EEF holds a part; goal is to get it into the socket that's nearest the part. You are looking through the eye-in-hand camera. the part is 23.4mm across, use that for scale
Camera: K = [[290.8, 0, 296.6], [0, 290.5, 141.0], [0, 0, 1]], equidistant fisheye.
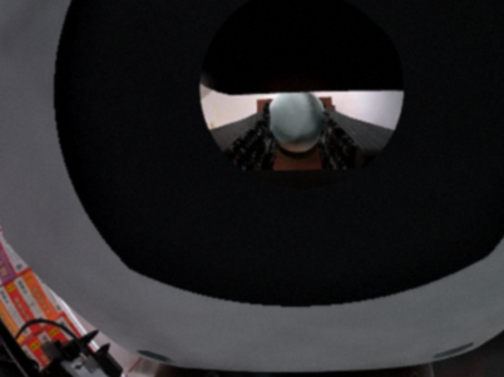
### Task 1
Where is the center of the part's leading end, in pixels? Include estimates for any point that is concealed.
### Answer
(297, 128)
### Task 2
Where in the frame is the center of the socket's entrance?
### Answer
(297, 134)
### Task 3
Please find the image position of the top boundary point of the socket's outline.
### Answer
(297, 109)
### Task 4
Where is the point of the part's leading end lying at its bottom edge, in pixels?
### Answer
(297, 152)
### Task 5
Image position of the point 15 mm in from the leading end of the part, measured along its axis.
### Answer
(296, 120)
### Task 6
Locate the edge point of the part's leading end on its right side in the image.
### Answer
(321, 128)
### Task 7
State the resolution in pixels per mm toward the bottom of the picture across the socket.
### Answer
1.9
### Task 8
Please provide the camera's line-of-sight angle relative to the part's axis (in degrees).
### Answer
12
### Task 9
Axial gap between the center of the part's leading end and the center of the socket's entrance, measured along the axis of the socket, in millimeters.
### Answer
Can't tell exactly when looking along the axis: roughly 2 to 18 mm. A look from the side would settle it.
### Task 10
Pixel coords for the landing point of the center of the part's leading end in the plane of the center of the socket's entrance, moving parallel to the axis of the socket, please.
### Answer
(297, 130)
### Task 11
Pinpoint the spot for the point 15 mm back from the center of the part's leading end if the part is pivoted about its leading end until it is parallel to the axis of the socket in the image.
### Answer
(297, 122)
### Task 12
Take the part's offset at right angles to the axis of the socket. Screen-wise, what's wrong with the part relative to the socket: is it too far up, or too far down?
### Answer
It's too far up on the screen.
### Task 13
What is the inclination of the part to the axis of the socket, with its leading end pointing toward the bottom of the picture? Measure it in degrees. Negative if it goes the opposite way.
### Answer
3
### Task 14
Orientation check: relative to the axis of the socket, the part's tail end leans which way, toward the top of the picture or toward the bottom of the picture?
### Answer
Up
